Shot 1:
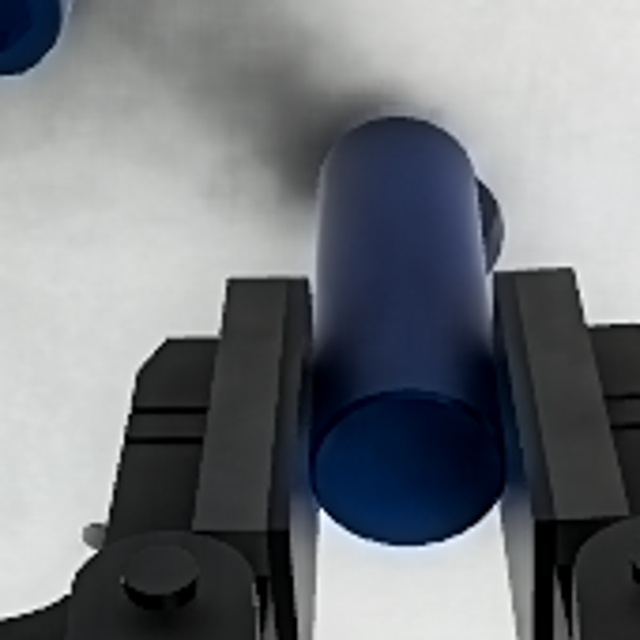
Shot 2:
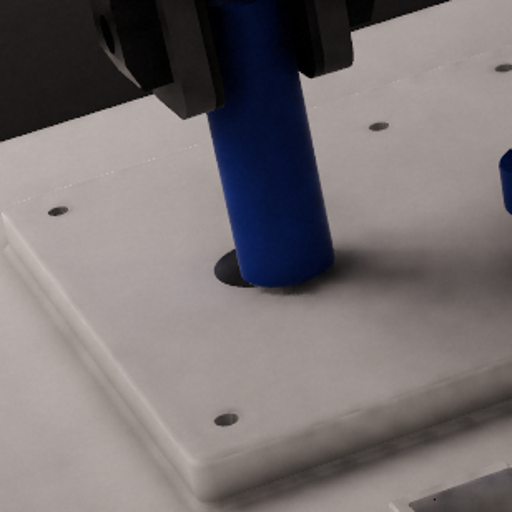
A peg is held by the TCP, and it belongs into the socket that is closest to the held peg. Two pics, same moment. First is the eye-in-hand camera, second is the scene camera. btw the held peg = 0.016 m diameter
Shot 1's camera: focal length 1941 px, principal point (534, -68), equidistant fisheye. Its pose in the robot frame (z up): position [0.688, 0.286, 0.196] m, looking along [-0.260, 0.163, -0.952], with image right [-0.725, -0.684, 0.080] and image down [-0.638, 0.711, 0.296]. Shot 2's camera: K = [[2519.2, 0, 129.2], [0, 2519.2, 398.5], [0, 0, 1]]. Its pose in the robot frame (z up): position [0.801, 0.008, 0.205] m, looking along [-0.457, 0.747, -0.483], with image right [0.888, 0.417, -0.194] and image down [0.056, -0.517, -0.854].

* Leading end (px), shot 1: (397, 184)
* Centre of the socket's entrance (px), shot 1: (419, 234)
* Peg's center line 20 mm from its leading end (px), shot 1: (400, 286)
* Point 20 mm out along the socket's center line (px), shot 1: (425, 326)
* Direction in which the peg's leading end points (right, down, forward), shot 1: [-0.08, -0.36, 0.93]
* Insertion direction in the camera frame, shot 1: [-0.08, -0.30, 0.95]
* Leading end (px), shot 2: (288, 267)
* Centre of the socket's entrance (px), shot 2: (264, 262)
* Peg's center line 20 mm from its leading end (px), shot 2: (265, 157)
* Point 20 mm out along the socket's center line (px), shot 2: (244, 155)
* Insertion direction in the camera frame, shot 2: [0.19, 0.85, 0.48]
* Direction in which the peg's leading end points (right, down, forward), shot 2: [0.21, 0.88, 0.43]
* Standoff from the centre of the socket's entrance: 0.7 mm
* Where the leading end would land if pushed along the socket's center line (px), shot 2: (289, 271)
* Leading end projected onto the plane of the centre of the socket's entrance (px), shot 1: (397, 181)
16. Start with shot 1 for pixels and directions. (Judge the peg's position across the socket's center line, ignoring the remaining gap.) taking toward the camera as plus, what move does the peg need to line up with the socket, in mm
-6.1 mm
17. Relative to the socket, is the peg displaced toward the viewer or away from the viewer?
Toward the viewer
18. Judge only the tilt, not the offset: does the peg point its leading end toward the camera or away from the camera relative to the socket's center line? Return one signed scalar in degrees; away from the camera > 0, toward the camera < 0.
-4
